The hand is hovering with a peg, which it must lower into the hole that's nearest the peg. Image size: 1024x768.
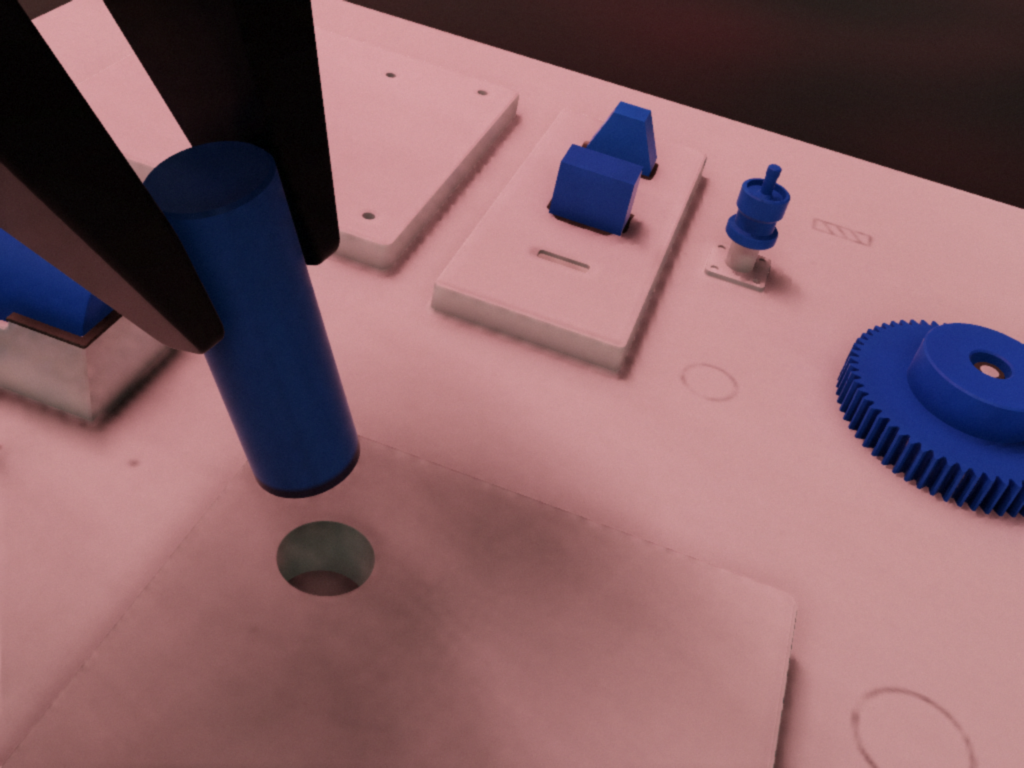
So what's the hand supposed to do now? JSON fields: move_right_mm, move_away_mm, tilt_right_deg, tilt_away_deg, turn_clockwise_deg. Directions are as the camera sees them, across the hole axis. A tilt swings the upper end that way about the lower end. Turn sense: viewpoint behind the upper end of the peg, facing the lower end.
{"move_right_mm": 4.3, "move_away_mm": 9.6, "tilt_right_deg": 16, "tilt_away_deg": 3, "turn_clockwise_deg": 0}

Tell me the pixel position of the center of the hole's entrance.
(326, 556)

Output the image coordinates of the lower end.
(307, 458)

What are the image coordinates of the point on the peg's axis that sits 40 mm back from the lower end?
(230, 240)

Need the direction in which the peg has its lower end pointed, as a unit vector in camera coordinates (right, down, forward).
[0.10, 0.72, 0.69]

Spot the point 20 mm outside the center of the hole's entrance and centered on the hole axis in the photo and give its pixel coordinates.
(334, 476)

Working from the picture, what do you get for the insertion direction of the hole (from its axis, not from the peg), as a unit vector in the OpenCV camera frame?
[-0.17, 0.76, 0.63]

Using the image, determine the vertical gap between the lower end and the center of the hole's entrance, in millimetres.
33.0 mm

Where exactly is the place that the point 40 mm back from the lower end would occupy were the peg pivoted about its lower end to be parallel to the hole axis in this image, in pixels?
(325, 229)

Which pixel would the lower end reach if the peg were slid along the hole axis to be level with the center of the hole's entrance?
(296, 599)
